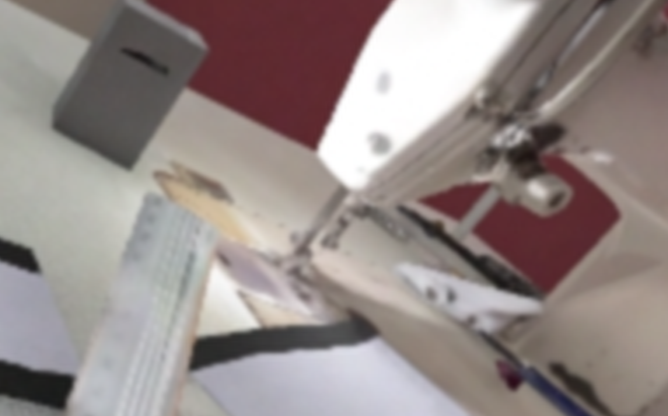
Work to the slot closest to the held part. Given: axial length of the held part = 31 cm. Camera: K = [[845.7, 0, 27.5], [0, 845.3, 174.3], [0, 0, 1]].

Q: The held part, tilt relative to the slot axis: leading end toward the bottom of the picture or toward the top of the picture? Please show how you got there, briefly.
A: Leading end at (184, 209)
50 mm back along its center line: (155, 306)
If it were straight, that would be at (204, 279)
The difference has a component of 33.7 px toward the bottom of the picture
At about 2.94 px/mm, that's 33.7 / 2.94 = 11.5 mm
Its back end leans asin(11.5 / 50) = 13° that way, so its leading end points toward the top of the picture
So: Up
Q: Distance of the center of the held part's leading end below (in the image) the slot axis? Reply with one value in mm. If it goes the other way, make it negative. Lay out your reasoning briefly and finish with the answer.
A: Leading end at (184, 209), slot at (144, 59)
Gap along the axis ≈ 203.3 mm
Pushed straight in, it lands at (142, 65)
Its miss has a component of 5.8 px toward the bottom of the picture
Scale that way ≈ 1.71 px/mm
Offset = 5.8 / 1.71 = 3.4 mm
So: 3.4
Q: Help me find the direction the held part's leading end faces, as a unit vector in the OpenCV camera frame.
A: [0.32, -0.55, 0.77]
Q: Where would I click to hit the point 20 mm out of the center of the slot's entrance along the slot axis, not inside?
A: (147, 68)
